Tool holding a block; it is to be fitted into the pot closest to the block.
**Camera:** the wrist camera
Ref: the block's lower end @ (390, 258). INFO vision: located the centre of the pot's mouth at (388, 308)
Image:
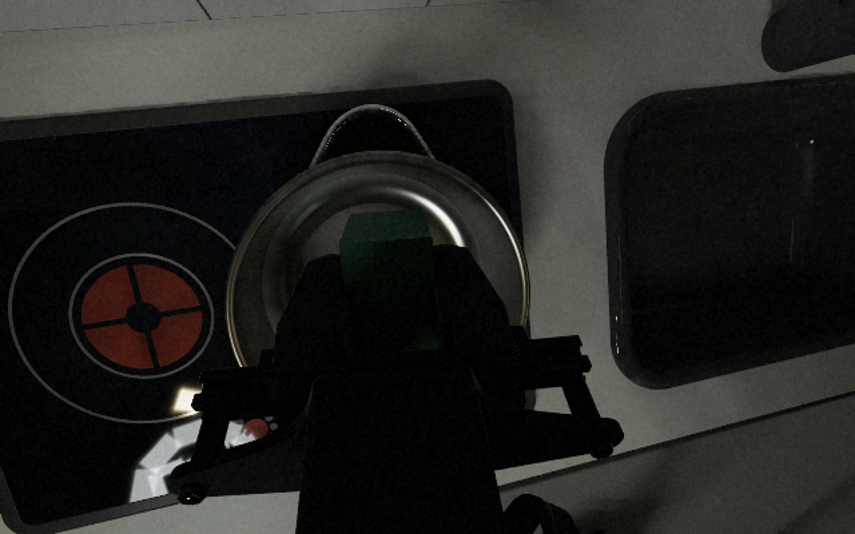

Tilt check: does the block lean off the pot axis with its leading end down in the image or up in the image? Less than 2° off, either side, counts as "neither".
Up

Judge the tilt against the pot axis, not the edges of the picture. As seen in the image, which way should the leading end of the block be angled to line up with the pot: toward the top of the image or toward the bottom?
bottom

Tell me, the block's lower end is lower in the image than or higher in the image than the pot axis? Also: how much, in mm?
20.9 mm higher

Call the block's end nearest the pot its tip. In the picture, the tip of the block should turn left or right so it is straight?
left

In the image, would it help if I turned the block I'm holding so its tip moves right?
No
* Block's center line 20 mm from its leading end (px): (390, 277)
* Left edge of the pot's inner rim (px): (233, 316)
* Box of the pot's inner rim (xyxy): [232, 160, 523, 441]
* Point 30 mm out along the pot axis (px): (399, 332)
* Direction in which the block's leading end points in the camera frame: [-0.09, -0.34, 0.94]
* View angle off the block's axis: 18°
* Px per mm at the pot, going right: 2.5
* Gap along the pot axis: 6.2 mm
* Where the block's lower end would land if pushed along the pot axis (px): (388, 256)
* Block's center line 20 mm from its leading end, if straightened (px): (397, 267)
